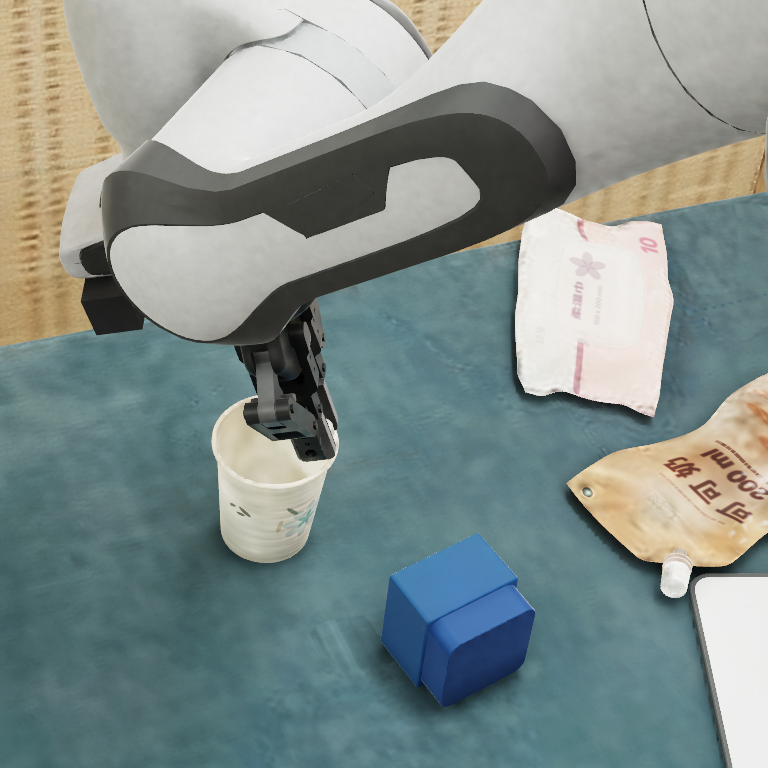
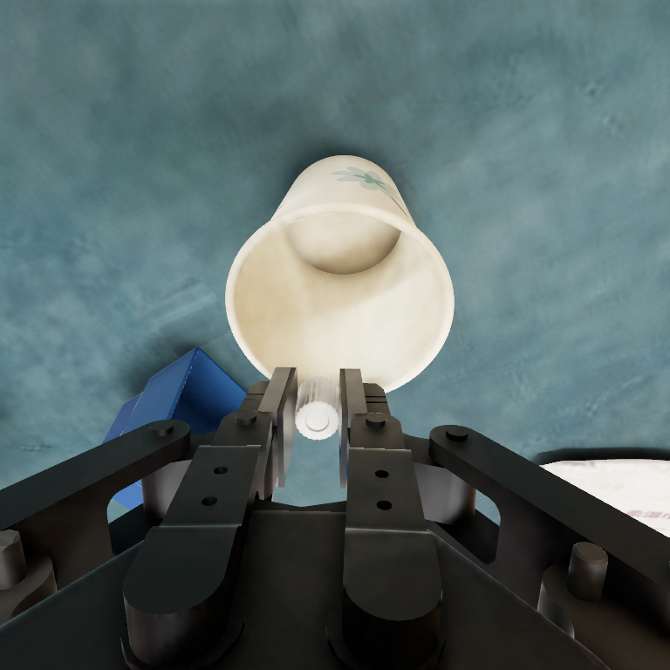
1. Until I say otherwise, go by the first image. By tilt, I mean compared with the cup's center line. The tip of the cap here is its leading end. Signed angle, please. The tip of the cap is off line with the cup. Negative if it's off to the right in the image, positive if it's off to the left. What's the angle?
-14°
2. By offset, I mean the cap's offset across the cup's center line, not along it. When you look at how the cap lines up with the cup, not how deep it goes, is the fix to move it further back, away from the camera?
Yes
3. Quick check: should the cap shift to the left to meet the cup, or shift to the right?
It should shift to the left.
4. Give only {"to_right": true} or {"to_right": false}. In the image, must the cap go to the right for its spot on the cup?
{"to_right": false}
